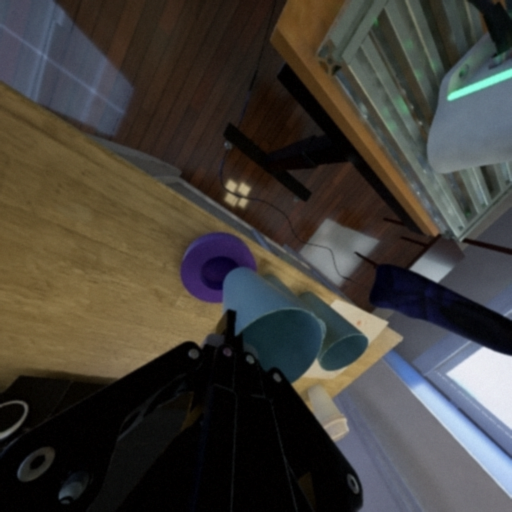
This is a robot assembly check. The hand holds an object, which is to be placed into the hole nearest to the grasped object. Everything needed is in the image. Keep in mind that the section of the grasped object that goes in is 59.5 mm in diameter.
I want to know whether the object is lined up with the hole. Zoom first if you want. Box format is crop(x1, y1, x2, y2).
crop(90, 230, 300, 440)
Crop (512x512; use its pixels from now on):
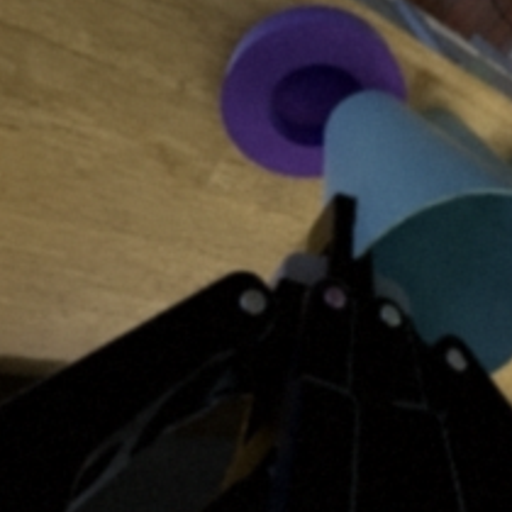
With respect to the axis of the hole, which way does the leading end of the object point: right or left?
left
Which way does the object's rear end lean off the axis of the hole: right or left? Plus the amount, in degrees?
right, 5°
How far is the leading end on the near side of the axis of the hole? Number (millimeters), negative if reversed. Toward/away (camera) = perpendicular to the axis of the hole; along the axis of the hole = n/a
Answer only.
-10
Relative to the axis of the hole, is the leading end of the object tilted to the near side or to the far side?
far side
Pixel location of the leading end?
(368, 129)
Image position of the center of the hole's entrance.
(318, 107)
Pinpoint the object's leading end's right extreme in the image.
(408, 119)
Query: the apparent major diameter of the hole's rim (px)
99 px
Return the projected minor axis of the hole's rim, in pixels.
82 px
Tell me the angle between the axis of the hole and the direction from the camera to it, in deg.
32°
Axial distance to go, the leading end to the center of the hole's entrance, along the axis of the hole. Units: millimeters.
Unclear at this size: probably 8 to 35 mm. A closer look would settle it.
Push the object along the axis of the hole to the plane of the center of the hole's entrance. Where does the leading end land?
(363, 112)
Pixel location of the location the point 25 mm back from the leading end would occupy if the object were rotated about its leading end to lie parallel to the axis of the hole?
(375, 155)
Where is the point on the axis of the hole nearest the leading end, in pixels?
(320, 125)
